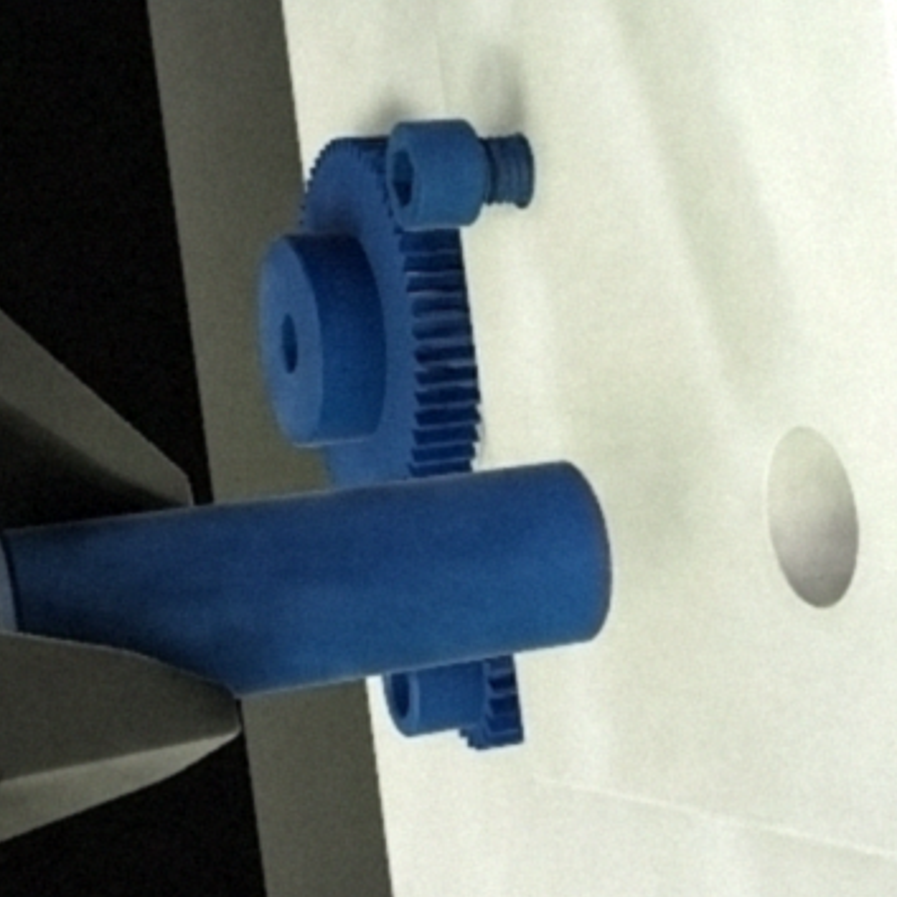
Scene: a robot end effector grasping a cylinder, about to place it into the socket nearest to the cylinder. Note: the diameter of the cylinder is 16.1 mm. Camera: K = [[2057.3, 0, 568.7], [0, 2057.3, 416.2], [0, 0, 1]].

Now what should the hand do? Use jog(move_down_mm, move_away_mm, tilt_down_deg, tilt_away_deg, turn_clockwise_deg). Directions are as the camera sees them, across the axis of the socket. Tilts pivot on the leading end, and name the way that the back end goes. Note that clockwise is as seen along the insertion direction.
jog(-0.1, -0.1, 0, -2, 0)
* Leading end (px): [578, 550]
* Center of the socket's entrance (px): [808, 516]
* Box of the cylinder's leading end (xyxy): [544, 459, 614, 640]
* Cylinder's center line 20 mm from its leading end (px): [360, 581]
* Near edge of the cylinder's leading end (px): [612, 545]
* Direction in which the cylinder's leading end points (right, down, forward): [0.93, -0.11, 0.36]
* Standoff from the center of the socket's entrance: 2.3 cm
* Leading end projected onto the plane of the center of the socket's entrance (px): [807, 517]
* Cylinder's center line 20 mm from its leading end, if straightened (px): [362, 581]
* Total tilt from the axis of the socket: 2°
